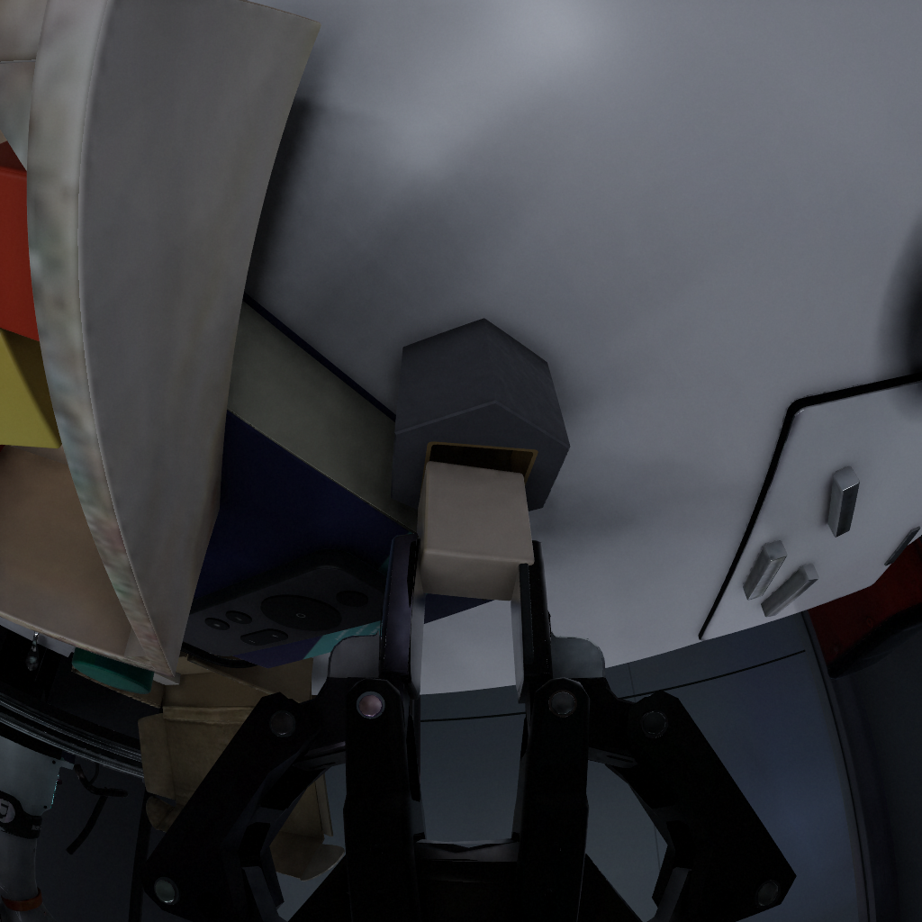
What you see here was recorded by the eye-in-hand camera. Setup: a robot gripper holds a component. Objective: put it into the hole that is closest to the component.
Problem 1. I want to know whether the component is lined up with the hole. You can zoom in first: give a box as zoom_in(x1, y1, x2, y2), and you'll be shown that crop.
zoom_in(380, 360, 580, 560)
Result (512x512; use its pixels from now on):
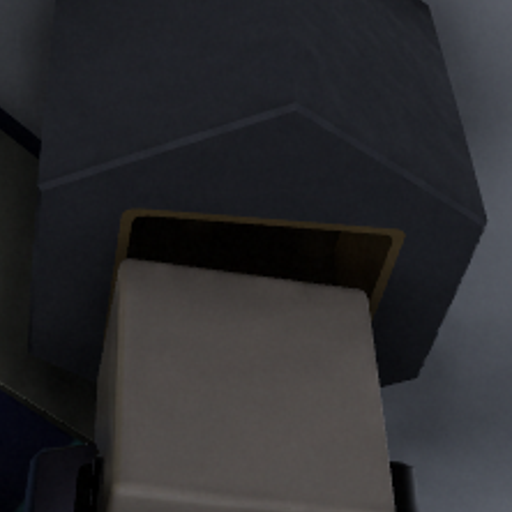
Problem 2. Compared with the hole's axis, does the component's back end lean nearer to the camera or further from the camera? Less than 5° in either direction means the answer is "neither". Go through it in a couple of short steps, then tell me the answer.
Leading end at x=227, y=334
20 mm back along its center line: x=225, y=484
If it were straight, that would be at x=235, y=486
The difference has a component of 1.8 px nearer to the camera
At about 5.08 px/mm, that's 1.8 / 5.08 = 0.4 mm
Its back end leans asin(0.4 / 20) = 1° that way, so its leading end points further from the camera
So: neither
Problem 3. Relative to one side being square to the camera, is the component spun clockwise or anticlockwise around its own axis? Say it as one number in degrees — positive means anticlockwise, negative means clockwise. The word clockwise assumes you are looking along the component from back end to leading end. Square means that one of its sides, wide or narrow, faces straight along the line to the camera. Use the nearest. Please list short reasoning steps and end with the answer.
Across its leading end, its midline runs from x=108, y=318 to x=343, y=348
Square to the camera, that would run from x=107, y=332 to x=347, y=335
So it's rolled about 10° clockwise
So: -10
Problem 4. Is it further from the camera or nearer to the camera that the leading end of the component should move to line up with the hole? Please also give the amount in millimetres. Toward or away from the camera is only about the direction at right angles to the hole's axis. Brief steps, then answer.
Leading end at x=227, y=334, hole at x=247, y=294
Gap along the axis ≈ 4.3 mm
Pushed straight in, it lands at x=225, y=304
Its miss has a component of 8.7 px further from the camera
Scale that way ≈ 5.65 px/mm
Offset = 8.7 / 5.65 = 1.5 mm
So: nearer, 1.5 mm
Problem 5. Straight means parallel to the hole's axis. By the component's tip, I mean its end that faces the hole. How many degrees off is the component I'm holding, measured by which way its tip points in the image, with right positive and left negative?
3°
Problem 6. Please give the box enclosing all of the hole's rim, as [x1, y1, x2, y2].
[112, 214, 394, 362]
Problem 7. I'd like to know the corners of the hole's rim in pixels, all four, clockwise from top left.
x=131, y=214, x=394, y=235, x=346, y=362, x=112, y=347
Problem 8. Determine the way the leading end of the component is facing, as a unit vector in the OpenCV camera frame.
[0.02, -0.73, 0.68]
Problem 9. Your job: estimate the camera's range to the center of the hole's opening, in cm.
13.9 cm
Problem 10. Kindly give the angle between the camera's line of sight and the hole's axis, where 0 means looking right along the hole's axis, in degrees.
50°
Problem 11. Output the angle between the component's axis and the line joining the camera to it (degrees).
51°
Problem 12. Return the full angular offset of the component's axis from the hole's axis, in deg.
3°
